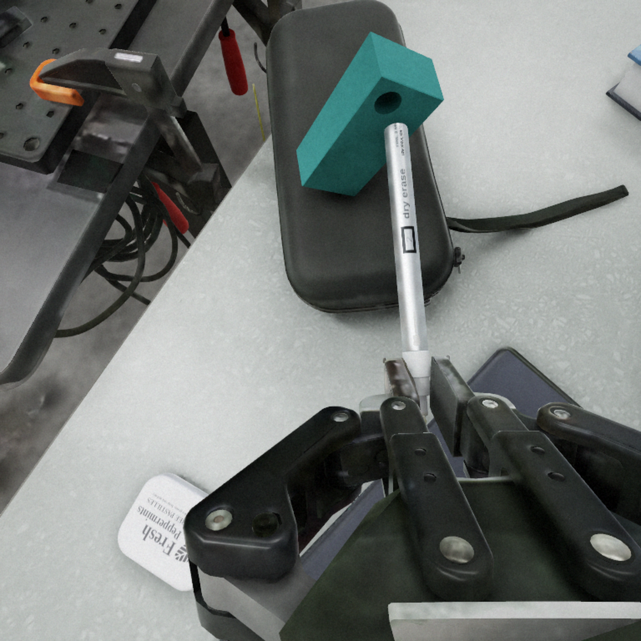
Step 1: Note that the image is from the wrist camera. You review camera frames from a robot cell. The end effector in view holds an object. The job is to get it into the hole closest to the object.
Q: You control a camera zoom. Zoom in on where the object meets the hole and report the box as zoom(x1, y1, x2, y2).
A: zoom(340, 70, 480, 210)
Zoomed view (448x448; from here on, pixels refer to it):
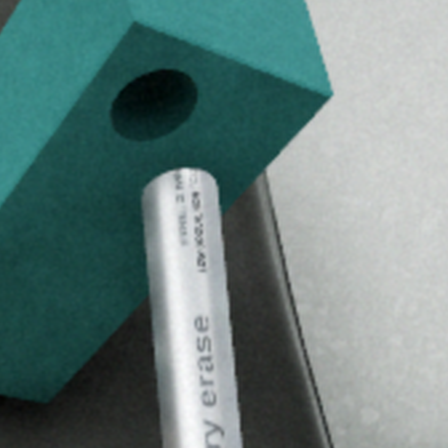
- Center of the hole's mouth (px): (153, 106)
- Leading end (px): (178, 187)
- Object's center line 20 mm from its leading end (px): (191, 324)
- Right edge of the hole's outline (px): (197, 89)
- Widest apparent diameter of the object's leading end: 77 px
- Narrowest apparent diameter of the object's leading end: 42 px
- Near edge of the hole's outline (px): (145, 73)
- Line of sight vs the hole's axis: 48°
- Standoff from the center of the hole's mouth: 12.1 mm
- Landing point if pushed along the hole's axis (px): (161, 118)
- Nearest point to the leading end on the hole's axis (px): (171, 176)

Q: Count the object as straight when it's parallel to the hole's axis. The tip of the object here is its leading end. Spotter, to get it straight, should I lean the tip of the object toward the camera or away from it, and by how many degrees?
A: Away from the camera, 8°

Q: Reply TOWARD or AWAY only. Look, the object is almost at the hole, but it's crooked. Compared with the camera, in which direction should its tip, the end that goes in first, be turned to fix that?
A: AWAY

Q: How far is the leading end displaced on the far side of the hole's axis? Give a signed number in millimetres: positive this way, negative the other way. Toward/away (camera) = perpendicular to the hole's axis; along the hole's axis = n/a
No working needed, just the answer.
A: 2.7

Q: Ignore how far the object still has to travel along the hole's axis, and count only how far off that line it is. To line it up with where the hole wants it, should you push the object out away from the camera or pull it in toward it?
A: Pull in

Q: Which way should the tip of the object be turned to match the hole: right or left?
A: Left

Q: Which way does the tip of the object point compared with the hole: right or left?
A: Right
